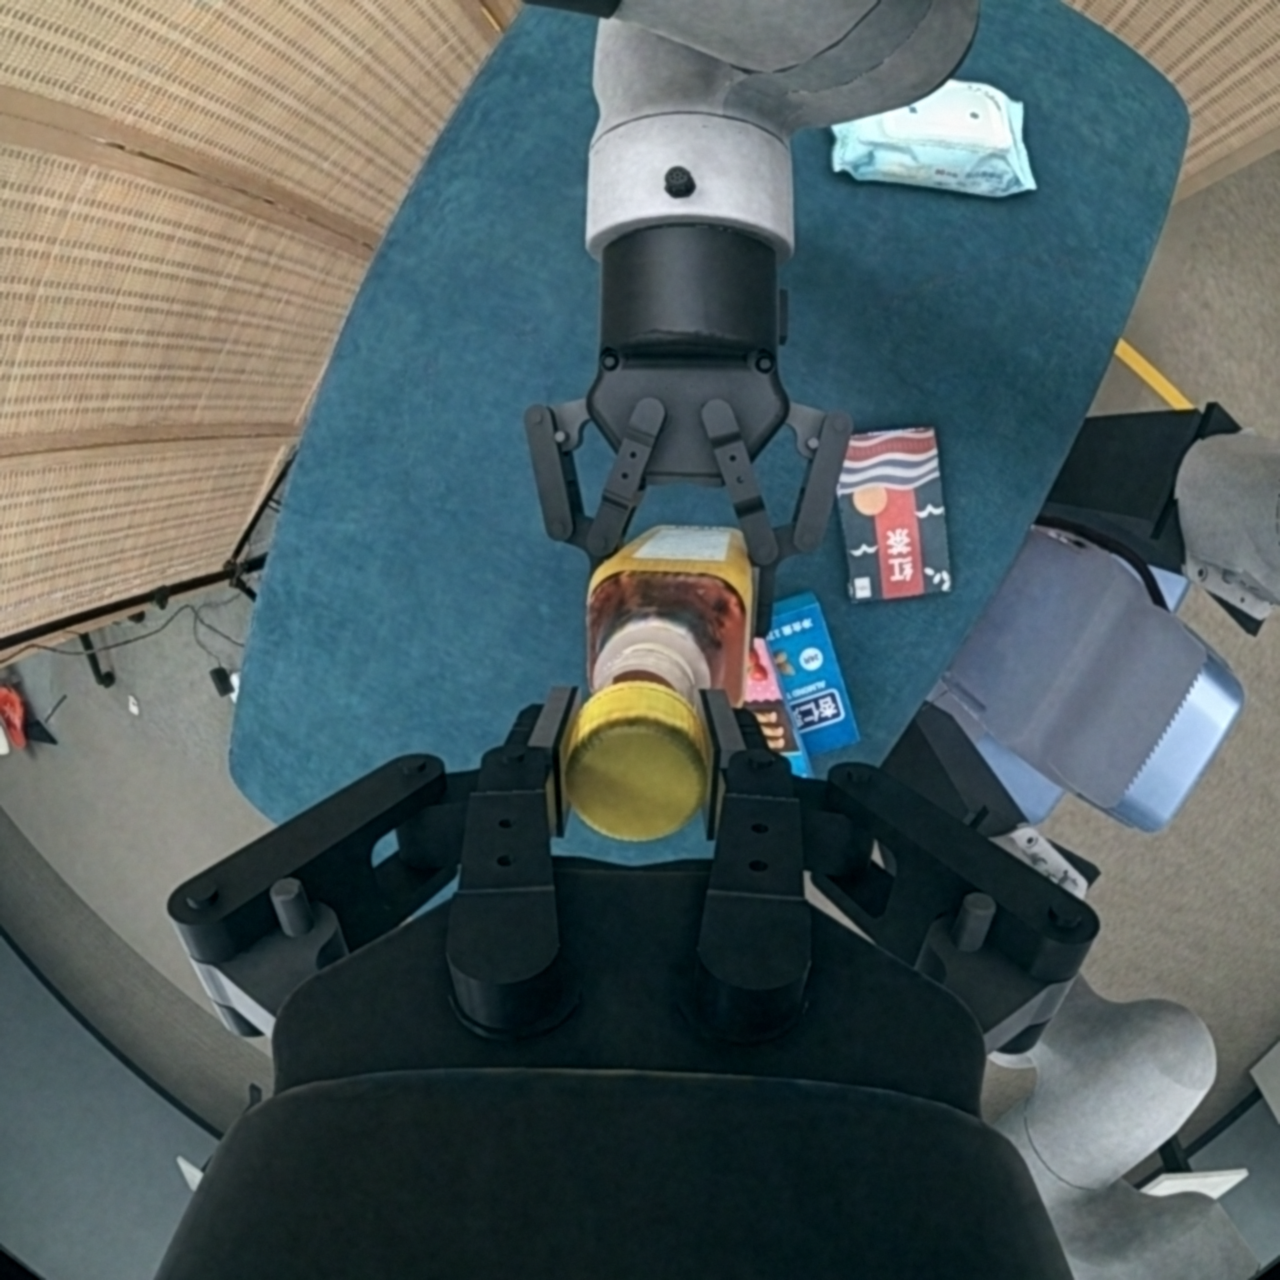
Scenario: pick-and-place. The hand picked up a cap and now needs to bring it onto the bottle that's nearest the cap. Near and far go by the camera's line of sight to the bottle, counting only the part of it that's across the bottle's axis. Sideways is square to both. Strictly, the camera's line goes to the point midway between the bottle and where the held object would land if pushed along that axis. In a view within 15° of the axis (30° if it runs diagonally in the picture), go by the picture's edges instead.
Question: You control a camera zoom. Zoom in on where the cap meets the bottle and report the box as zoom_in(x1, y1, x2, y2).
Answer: zoom_in(540, 610, 750, 820)
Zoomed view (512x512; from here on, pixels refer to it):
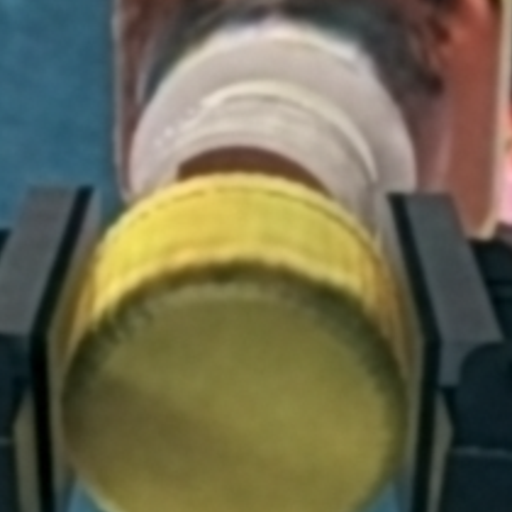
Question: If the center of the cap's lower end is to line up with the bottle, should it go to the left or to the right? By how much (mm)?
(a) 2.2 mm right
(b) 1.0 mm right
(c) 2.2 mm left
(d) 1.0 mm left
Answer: c
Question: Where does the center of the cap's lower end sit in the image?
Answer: [238, 313]
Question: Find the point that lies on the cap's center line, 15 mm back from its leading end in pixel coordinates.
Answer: [235, 395]
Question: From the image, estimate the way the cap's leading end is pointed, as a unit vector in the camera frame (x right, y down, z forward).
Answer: [0.01, -0.34, 0.94]
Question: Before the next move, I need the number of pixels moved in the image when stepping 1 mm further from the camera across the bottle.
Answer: 8.7
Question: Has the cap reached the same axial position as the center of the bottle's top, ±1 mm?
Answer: No
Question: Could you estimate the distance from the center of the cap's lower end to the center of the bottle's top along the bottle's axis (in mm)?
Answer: 12.8
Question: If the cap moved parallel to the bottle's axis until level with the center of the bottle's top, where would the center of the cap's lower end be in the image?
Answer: [258, 263]
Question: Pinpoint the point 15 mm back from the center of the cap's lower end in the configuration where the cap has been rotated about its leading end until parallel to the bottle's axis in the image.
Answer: [210, 383]
